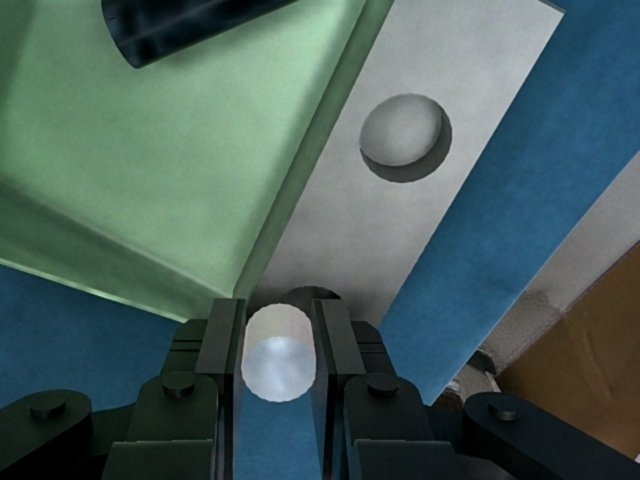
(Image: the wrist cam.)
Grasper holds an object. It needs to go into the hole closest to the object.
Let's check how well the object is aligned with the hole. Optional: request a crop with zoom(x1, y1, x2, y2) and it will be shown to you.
zoom(150, 210, 410, 470)
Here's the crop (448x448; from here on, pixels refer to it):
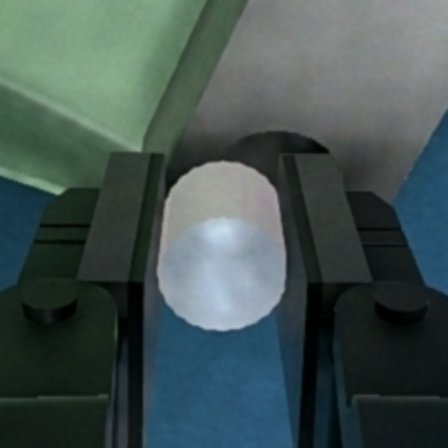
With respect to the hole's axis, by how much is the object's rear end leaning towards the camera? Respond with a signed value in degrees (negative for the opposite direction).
10
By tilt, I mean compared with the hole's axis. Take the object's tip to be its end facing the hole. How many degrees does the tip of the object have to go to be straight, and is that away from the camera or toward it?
10°, toward the camera
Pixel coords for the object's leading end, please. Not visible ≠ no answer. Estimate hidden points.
(223, 214)
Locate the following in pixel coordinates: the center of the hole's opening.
(274, 190)
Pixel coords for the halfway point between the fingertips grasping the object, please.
(220, 244)
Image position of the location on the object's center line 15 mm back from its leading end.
(223, 270)
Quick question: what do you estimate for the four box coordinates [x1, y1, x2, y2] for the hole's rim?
[203, 130, 344, 246]
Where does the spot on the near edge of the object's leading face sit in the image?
(220, 160)
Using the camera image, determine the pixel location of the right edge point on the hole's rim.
(344, 186)
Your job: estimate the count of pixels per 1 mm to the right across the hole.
7.2
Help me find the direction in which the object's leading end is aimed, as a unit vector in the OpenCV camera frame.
[-0.06, -0.31, 0.95]
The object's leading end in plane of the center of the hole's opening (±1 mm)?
no
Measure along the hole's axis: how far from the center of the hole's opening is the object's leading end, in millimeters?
5.6 mm
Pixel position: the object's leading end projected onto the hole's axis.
(276, 214)
